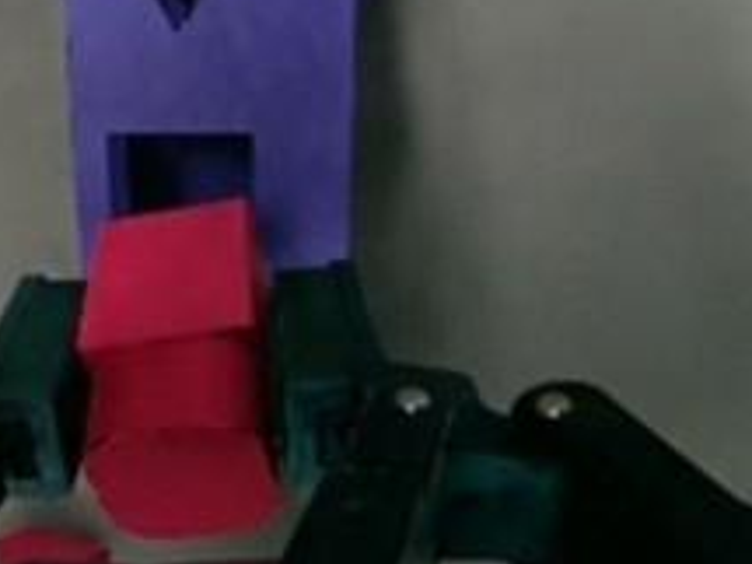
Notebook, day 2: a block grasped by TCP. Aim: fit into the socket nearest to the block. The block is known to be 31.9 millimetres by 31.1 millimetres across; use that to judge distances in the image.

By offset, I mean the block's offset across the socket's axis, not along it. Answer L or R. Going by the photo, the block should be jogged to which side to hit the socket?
L

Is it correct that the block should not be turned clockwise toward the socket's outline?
No

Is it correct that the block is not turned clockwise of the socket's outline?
Yes

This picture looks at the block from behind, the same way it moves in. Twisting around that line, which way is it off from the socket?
Counterclockwise.

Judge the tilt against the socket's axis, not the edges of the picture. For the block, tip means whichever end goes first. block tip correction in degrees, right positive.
2

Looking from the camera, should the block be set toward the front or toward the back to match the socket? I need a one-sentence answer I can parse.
It should be set toward the front.

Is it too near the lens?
No

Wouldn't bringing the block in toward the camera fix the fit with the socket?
Yes

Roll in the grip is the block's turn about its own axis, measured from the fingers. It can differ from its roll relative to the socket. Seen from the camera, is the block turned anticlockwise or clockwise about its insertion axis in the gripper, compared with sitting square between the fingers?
Anticlockwise

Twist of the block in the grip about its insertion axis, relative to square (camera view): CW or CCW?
CCW

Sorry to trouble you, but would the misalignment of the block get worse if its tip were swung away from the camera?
No

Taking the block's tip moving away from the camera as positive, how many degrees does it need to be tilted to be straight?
11°

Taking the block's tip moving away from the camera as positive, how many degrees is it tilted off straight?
-11°
